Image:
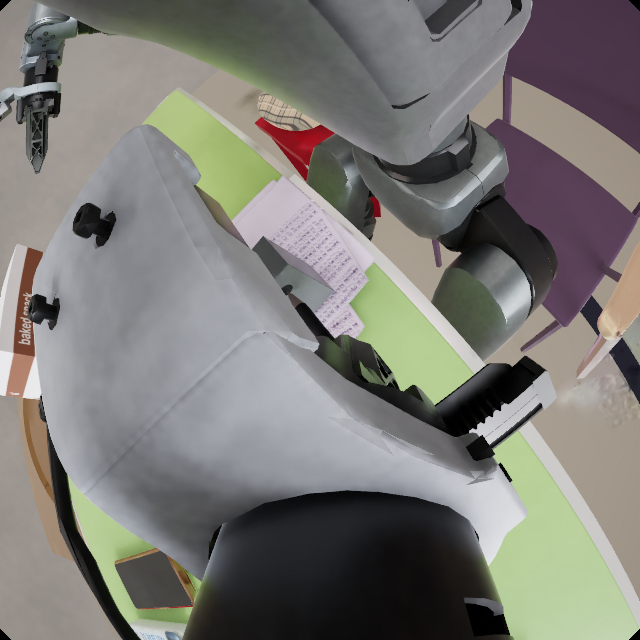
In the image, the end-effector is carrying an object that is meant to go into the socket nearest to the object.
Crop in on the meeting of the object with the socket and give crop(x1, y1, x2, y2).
crop(230, 260, 330, 360)
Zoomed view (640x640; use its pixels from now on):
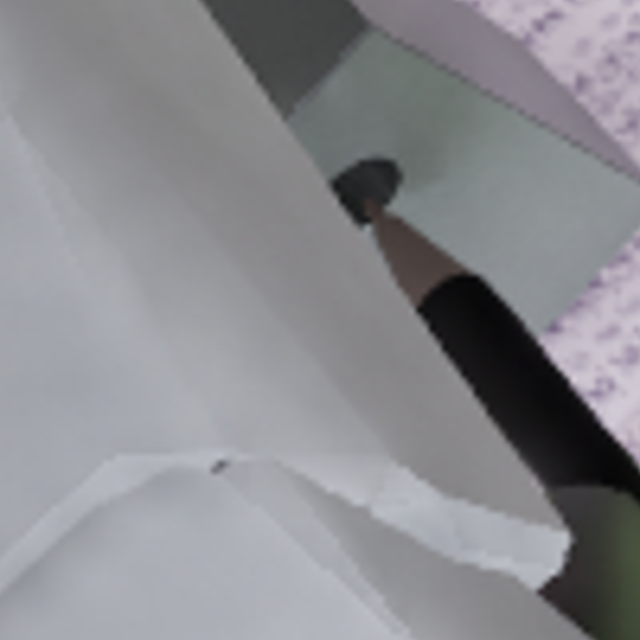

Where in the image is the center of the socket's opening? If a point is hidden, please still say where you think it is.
(358, 196)

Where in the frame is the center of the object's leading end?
(366, 201)

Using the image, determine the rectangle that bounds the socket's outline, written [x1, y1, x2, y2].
[315, 157, 401, 234]

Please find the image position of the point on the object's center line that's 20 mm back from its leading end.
(474, 335)

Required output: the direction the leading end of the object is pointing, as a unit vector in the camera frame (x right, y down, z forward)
[-0.54, -0.65, 0.54]

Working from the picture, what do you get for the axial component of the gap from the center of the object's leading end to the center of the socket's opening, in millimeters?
1

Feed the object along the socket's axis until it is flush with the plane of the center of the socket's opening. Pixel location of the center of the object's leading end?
(362, 196)

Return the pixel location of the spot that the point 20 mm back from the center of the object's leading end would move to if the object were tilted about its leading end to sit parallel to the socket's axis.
(482, 344)

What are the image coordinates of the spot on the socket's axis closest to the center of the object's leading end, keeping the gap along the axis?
(362, 201)

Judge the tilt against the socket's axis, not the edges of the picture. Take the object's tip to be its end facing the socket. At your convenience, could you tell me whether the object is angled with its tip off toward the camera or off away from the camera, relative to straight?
Away

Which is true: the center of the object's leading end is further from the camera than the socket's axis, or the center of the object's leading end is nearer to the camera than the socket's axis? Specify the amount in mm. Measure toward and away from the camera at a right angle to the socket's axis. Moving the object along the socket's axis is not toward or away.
0 mm
